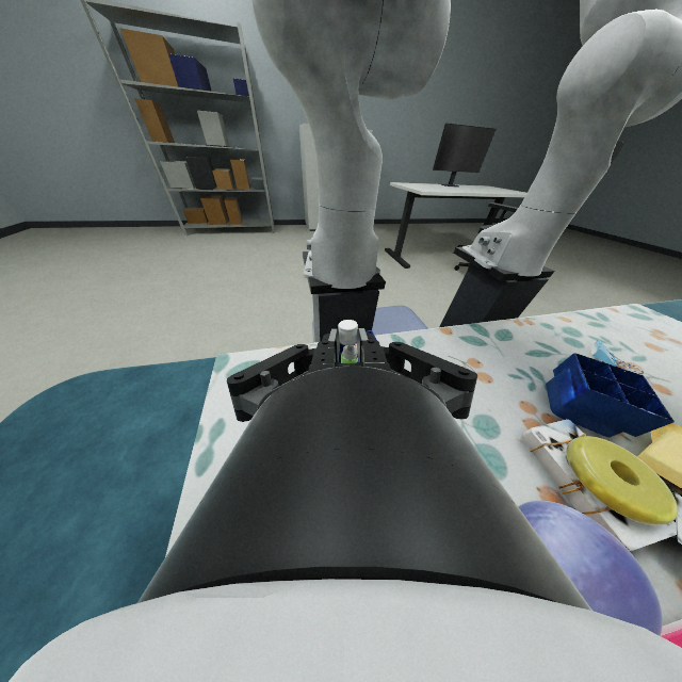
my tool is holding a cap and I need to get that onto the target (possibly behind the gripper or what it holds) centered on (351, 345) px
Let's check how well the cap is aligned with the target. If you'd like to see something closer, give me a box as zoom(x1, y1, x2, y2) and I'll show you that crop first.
zoom(300, 270, 410, 380)
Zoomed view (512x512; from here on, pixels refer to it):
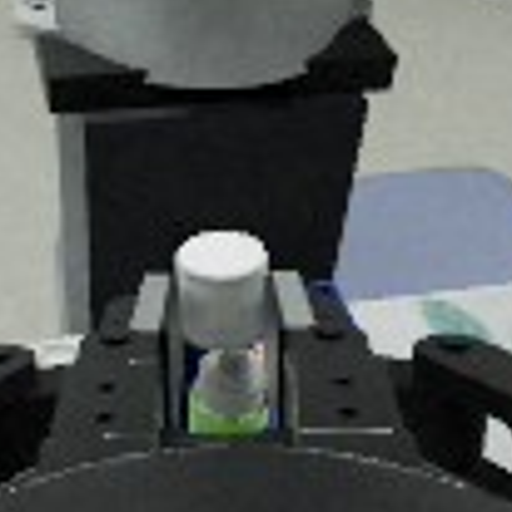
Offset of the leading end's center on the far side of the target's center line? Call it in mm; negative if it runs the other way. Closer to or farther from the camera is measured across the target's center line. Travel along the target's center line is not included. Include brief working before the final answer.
Leading end at (222, 327), target at (236, 349)
Gap along the axis ≈ 7.9 mm
Pushed straight on, it lands at (220, 354)
Its miss has a component of 7.0 px towards the camera
Scale that way ≈ 3.22 px/mm
Offset = 7.0 / 3.22 = 2.2 mm
Final answer: -2.2
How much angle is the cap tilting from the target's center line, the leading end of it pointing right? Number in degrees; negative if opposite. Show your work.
Leading end at (222, 327)
10 mm back along its center line: (222, 287)
If it were straight, that would be at (226, 291)
The difference has a component of 5.0 px left
At about 4.97 px/mm, that's 5.0 / 4.97 = 1.0 mm
Its top leans asin(1.0 / 10) = 6° that way, so its leading end points right
Final answer: 6
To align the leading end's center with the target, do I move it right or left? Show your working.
Leading end at (222, 327), target at (236, 349)
Gap along the axis ≈ 7.9 mm
Pushed straight on, it lands at (220, 354)
Its miss has a component of 15.5 px left
Scale that way ≈ 4.66 px/mm
Offset = 15.5 / 4.66 = 3.3 mm
Final answer: right
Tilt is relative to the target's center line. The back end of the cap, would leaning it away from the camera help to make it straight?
No
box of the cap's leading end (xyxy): [180, 304, 265, 352]
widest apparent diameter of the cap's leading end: 85 px
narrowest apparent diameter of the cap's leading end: 48 px
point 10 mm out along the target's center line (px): (240, 315)
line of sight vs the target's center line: 46°
